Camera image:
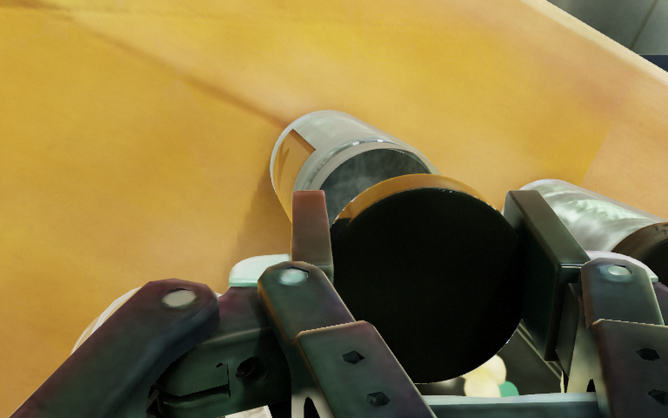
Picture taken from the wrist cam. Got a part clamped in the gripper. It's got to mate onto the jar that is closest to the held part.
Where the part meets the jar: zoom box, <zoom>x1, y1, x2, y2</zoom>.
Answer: <zoom>220, 48, 590, 418</zoom>
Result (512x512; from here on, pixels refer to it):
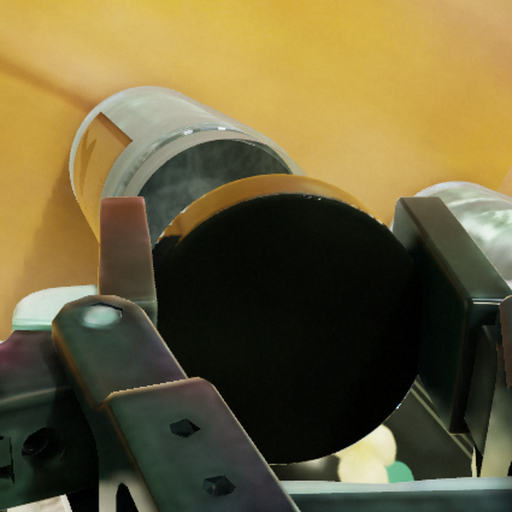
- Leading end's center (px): (273, 305)
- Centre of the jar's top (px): (217, 232)
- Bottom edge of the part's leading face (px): (268, 429)
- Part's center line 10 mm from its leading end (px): (283, 328)
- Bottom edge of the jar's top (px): (216, 322)
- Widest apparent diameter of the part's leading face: 273 px
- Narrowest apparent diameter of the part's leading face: 252 px
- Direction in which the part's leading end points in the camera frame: [-0.05, -0.28, 0.96]
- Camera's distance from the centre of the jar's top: 20.2 cm
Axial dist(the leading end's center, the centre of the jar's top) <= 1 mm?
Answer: No
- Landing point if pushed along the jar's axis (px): (222, 253)
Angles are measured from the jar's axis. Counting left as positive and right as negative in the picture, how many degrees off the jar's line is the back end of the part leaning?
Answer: 8°
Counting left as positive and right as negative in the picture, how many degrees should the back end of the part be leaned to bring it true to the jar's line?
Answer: -8°
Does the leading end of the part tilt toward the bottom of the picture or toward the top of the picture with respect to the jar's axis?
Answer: Up
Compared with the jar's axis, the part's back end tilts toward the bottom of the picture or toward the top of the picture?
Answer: Down
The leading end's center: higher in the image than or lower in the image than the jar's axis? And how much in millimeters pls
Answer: Lower, 4.3 mm
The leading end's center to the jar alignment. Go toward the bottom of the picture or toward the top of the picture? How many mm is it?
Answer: Up, 4.3 mm
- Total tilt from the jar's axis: 8°
